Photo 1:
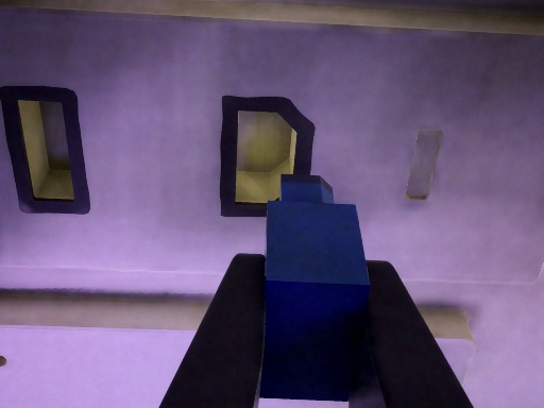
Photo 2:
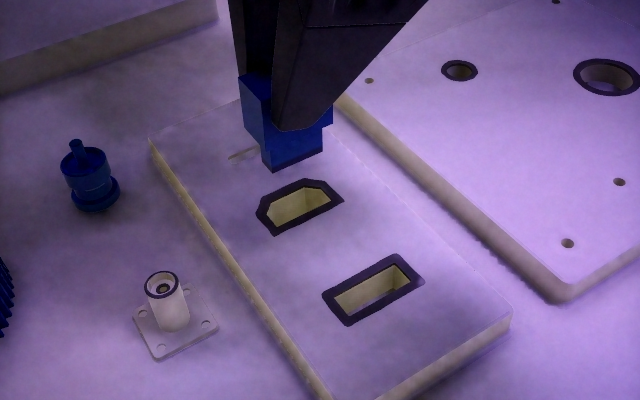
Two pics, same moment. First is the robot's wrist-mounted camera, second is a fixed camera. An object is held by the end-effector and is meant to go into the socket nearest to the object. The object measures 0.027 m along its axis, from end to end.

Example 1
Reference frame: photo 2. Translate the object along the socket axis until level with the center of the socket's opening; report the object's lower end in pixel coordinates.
[294, 187]

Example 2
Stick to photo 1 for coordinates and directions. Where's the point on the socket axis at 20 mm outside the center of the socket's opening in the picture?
[266, 229]

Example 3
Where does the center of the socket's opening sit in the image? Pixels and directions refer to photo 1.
[265, 161]

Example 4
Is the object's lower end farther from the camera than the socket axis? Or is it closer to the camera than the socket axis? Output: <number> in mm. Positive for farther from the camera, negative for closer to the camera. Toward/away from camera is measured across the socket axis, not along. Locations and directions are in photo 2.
6.6

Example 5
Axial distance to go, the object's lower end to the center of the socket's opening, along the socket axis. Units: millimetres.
12.8 mm

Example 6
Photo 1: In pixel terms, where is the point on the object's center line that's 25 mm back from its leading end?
[309, 335]

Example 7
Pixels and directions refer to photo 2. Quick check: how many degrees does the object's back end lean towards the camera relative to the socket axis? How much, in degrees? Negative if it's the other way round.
1

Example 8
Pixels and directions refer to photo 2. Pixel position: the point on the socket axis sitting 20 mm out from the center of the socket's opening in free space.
[290, 150]

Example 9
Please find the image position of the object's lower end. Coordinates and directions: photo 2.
[290, 154]

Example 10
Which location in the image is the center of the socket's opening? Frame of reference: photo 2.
[296, 202]

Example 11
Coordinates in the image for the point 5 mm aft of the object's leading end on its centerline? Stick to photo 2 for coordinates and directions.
[289, 140]

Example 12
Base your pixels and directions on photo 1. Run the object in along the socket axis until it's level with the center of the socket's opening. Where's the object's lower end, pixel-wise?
[298, 176]

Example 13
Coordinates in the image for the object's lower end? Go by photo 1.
[302, 218]
